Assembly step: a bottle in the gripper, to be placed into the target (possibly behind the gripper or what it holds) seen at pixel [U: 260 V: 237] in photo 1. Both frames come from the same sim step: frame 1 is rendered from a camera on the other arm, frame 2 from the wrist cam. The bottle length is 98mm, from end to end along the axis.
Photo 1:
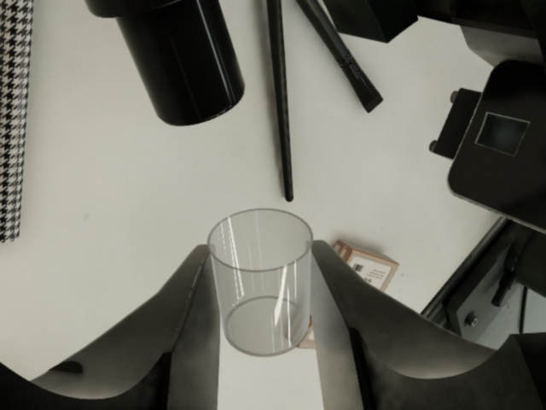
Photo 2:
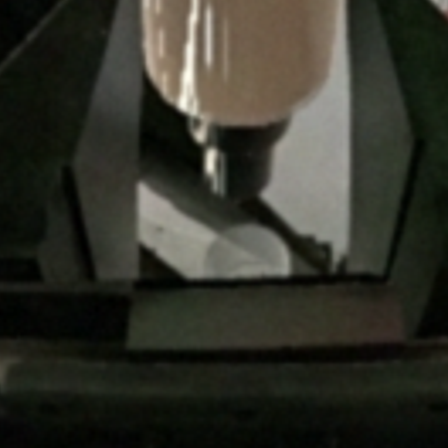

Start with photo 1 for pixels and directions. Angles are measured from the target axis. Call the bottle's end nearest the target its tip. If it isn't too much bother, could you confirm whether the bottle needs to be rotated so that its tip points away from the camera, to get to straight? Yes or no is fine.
No
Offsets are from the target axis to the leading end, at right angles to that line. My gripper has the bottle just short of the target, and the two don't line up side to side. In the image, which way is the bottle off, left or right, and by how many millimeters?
Left, 8.6 mm
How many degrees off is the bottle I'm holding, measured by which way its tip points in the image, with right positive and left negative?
13°
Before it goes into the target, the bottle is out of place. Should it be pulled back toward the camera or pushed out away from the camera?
Pushed out
